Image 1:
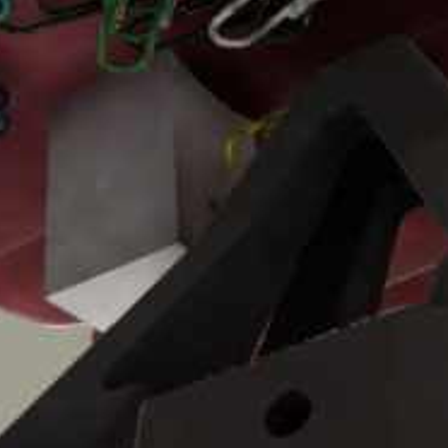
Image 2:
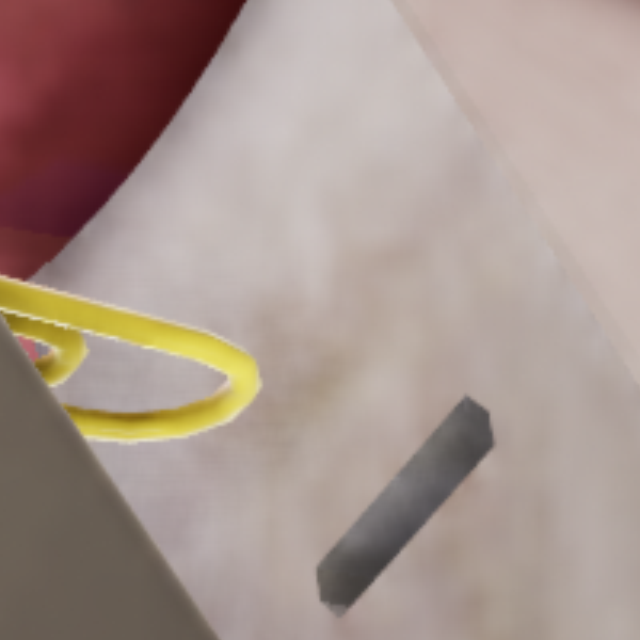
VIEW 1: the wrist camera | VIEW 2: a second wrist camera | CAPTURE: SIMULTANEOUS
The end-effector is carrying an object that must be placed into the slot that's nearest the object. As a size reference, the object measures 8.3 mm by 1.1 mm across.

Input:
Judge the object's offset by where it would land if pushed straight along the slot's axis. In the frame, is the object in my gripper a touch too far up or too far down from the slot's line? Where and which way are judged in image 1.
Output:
up
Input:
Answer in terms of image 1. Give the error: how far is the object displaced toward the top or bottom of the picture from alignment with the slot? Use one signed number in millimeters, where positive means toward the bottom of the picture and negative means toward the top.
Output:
-6.5 mm
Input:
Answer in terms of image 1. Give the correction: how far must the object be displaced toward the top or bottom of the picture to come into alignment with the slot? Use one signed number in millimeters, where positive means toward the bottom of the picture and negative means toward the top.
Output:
+6.5 mm
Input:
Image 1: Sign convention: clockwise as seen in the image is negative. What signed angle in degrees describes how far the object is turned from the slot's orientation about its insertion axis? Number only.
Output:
-23
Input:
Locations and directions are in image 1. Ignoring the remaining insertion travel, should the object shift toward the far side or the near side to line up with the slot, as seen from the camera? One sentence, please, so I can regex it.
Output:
It should shift toward the near side.
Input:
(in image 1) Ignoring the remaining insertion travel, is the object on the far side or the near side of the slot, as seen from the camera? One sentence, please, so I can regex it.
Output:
It is on the far side.
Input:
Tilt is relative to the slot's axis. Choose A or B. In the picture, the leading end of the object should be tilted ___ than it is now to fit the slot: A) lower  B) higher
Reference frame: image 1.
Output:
B
